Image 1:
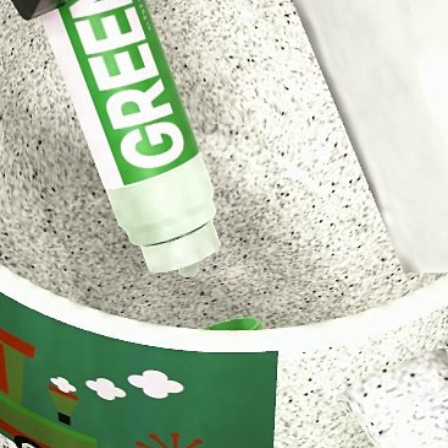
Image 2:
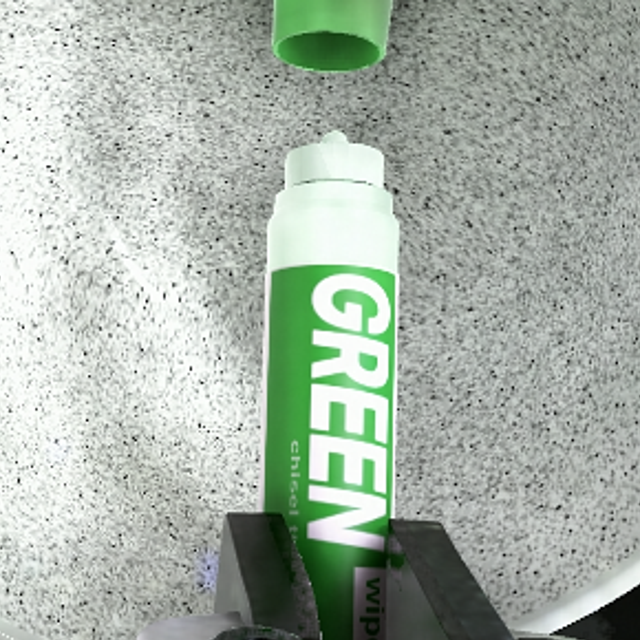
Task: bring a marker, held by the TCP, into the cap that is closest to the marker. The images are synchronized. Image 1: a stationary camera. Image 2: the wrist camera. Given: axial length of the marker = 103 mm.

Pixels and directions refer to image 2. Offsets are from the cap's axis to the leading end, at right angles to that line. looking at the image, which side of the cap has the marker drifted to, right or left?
right
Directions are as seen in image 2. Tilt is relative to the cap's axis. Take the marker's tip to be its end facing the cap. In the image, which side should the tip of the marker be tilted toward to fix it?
Right
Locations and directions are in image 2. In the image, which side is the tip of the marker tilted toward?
Left
